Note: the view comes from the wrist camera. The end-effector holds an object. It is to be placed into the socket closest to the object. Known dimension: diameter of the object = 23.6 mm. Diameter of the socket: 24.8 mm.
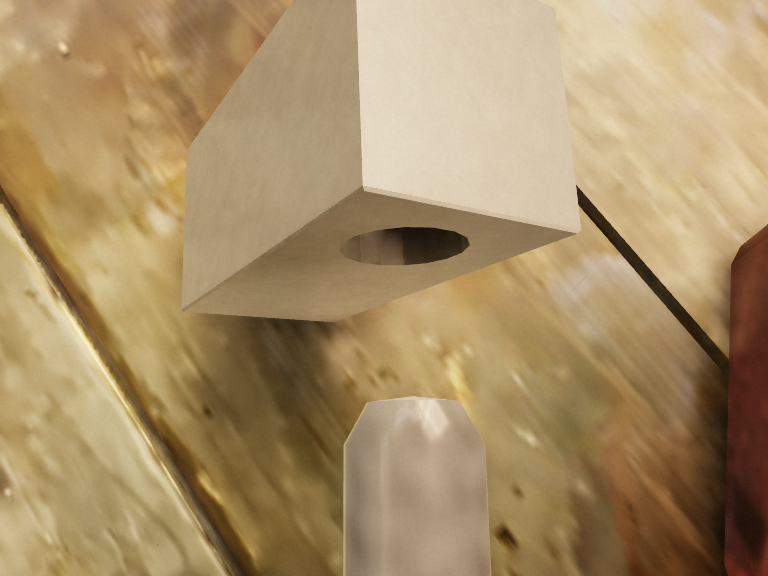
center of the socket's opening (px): (404, 248)
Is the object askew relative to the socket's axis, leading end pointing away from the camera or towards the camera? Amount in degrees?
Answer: 0 deg
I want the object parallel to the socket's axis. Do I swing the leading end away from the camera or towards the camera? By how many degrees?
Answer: 0 deg
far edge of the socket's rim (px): (405, 265)
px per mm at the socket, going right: 5.2
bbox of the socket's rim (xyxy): [339, 227, 469, 265]
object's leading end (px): (413, 396)
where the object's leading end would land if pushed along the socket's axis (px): (405, 237)
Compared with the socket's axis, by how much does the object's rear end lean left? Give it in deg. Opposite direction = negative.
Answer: 1
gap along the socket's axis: 28.6 mm
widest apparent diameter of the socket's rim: 129 px
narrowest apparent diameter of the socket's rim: 37 px
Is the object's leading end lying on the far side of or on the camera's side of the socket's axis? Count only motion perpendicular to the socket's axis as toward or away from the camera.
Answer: camera's side
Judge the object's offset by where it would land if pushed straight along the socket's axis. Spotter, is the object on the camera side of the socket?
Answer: Yes
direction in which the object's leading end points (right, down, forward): [-0.01, -0.97, 0.22]
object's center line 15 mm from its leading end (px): (415, 487)
